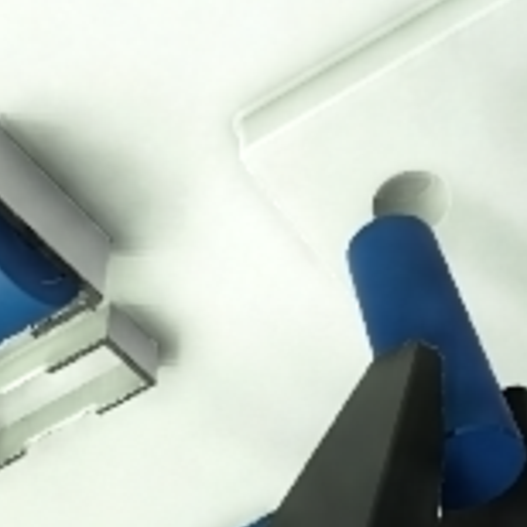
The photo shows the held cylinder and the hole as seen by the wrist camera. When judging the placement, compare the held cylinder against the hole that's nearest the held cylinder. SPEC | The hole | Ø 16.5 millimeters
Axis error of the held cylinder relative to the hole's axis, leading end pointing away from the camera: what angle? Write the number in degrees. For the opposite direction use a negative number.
1
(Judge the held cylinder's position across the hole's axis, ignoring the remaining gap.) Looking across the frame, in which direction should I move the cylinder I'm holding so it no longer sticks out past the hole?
To the right.
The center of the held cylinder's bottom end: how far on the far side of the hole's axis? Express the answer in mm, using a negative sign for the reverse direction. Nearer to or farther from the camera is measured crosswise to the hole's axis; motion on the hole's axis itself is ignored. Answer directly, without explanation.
-15.1
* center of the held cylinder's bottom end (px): (391, 250)
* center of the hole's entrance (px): (411, 204)
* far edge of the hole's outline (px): (421, 234)
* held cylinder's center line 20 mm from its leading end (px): (417, 325)
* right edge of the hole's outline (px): (449, 192)
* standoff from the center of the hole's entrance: 31.5 mm
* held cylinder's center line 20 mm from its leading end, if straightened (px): (414, 327)
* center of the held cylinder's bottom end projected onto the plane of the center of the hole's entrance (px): (363, 157)
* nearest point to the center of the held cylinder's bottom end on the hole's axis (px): (445, 300)
